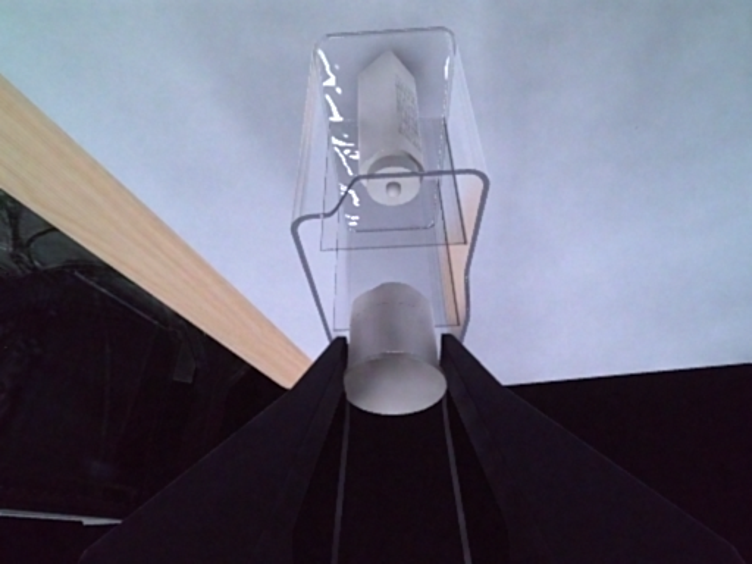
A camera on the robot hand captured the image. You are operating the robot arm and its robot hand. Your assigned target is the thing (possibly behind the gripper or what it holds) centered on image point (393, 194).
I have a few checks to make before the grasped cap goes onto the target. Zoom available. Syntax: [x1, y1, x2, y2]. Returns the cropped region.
[250, 130, 580, 460]
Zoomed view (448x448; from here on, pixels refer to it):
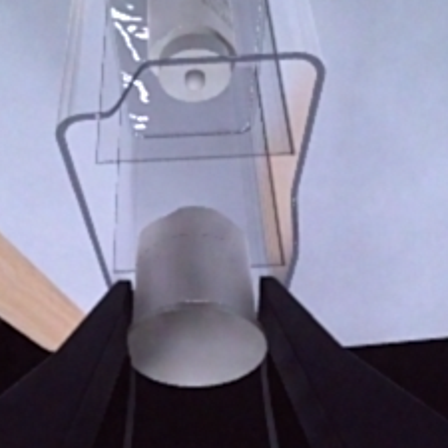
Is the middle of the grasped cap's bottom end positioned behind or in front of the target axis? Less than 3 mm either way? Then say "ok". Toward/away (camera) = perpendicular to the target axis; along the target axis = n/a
ok
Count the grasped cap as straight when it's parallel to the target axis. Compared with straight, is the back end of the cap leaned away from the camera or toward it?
Toward the camera
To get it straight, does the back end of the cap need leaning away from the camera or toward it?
Away from the camera
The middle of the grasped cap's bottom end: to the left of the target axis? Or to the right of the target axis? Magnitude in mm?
Left, 2.5 mm
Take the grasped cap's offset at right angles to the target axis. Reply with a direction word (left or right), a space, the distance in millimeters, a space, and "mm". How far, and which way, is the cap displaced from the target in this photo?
left 2.5 mm
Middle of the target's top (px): [195, 87]
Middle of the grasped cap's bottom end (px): [192, 245]
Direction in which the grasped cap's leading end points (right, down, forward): [0.00, -0.70, 0.72]
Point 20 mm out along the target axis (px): [198, 147]
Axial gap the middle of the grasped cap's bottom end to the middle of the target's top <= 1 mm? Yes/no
No
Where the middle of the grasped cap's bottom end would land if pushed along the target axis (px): [185, 88]
